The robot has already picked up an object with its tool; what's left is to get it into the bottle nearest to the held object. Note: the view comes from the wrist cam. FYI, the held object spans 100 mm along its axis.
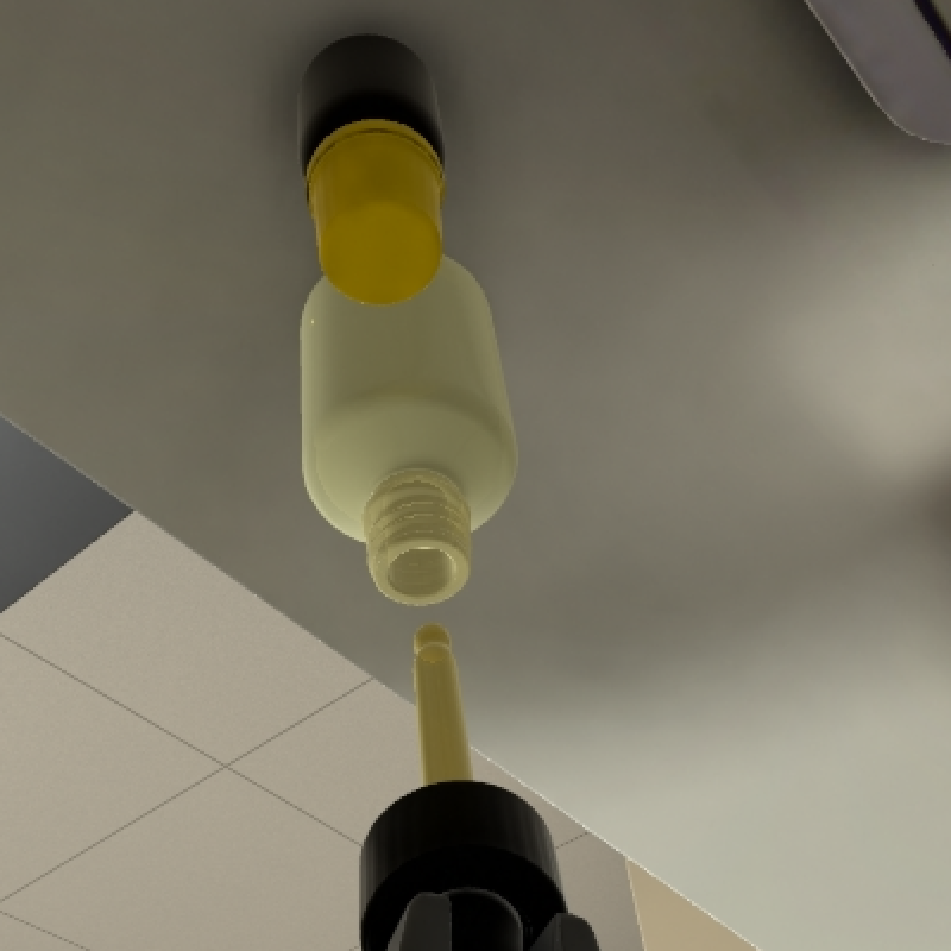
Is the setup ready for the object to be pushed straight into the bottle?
Not yet. Swing the object's rear end 22° away from the camera, pivoting on its leading end. Then push it straight in.
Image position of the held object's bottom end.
[431, 634]
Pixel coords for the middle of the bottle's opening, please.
[422, 573]
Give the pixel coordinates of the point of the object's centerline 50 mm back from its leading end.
[451, 808]
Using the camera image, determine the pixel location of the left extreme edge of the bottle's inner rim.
[388, 576]
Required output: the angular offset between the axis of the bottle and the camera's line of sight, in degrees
46°
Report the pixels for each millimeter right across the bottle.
5.9
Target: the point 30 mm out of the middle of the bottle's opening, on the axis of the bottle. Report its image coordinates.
[436, 712]
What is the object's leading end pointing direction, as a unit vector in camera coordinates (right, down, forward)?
[-0.06, -0.36, 0.93]
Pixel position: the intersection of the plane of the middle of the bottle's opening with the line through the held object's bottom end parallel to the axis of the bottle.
[425, 573]
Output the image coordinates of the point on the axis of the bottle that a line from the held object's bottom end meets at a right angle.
[428, 633]
